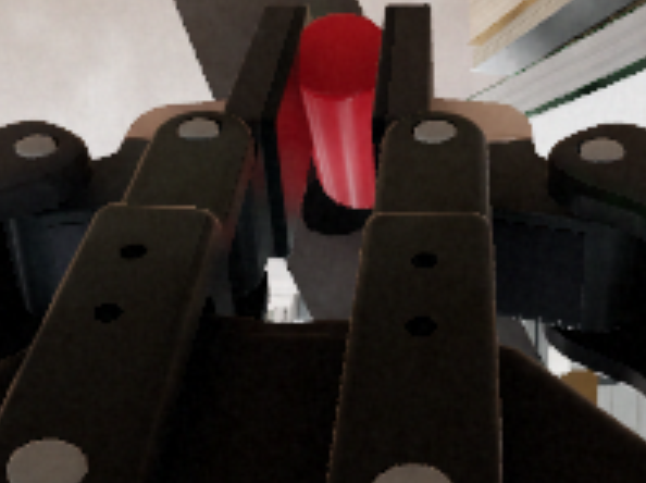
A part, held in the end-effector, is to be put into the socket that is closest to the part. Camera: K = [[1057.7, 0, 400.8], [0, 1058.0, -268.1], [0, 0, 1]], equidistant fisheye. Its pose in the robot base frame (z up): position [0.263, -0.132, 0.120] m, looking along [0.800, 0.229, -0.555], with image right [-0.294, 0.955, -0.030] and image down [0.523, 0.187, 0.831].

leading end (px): [363, 173]
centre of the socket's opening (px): [335, 188]
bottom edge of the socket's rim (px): [334, 236]
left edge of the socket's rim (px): [285, 187]
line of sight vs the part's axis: 26°
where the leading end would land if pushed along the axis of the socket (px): [364, 176]
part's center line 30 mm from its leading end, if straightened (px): [352, 138]
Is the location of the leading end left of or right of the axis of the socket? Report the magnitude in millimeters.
right, 5.1 mm
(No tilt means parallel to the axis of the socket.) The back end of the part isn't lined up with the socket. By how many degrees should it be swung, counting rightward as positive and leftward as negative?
+2°
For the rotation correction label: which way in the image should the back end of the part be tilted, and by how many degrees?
Right, 2°
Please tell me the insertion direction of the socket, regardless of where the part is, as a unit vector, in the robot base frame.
[0.95, 0.31, 0.00]
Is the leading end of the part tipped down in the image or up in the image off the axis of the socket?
down
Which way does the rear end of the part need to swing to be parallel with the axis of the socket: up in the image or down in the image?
down
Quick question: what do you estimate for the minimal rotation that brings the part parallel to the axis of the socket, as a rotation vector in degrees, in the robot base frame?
[-5, 15, -2]
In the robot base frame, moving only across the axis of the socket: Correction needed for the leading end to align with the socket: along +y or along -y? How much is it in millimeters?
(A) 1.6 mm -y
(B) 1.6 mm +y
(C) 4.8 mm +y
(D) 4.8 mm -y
D
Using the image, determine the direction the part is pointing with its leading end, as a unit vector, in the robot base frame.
[0.90, 0.34, 0.27]
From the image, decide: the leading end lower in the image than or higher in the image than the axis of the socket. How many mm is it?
higher, 2.2 mm
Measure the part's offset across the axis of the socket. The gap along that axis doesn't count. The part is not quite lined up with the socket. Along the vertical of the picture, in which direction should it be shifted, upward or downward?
Downward
